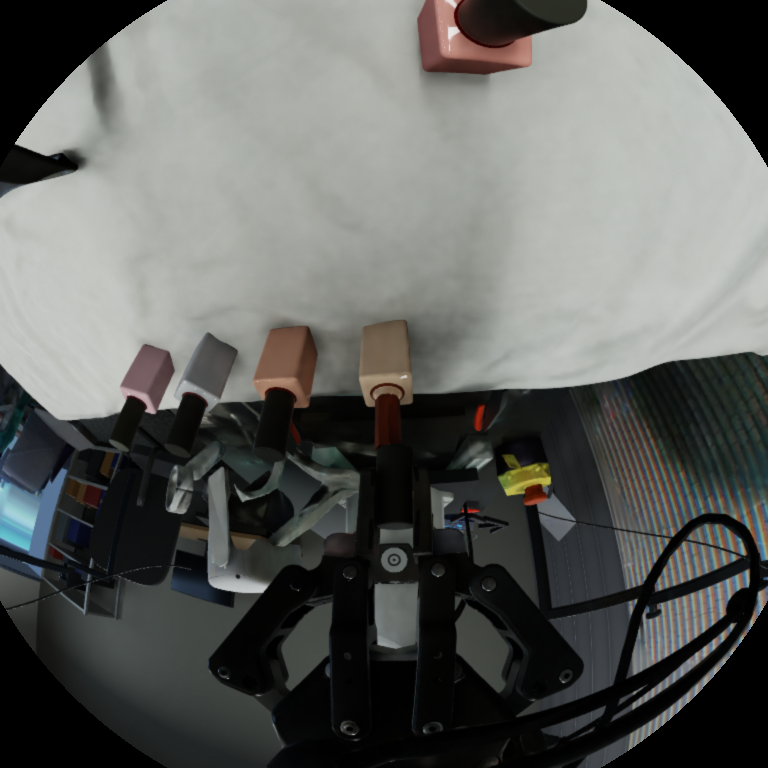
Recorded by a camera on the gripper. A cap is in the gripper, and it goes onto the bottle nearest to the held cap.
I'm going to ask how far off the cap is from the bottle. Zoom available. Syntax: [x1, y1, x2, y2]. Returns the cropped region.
[330, 410, 470, 550]
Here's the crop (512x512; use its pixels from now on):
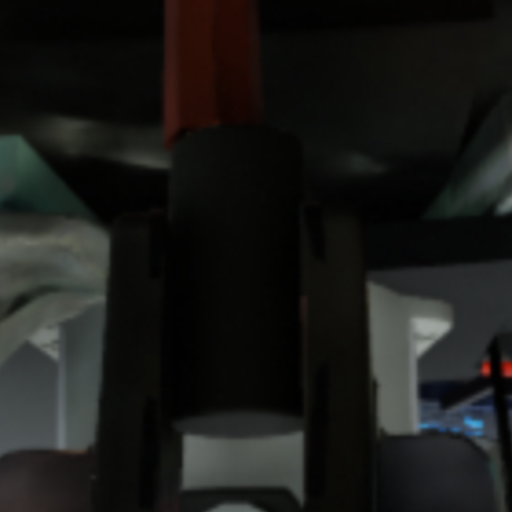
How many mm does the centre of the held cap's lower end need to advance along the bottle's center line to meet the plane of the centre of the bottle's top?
2.5 mm
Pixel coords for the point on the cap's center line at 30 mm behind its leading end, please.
(241, 387)
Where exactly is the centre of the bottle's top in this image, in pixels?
(213, 145)
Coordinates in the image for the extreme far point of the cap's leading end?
(238, 178)
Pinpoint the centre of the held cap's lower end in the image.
(238, 151)
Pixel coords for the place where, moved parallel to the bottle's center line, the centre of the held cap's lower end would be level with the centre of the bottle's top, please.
(238, 133)
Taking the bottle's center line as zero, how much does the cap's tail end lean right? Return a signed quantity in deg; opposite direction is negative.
-1
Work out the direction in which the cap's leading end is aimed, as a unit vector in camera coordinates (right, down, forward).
[0.01, -0.79, 0.61]
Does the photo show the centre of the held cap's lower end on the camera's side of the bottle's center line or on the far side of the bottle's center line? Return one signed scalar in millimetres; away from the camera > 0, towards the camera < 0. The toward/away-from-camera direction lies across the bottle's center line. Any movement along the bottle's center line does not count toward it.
-3.2
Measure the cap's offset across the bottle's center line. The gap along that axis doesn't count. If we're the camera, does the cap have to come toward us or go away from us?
away from us
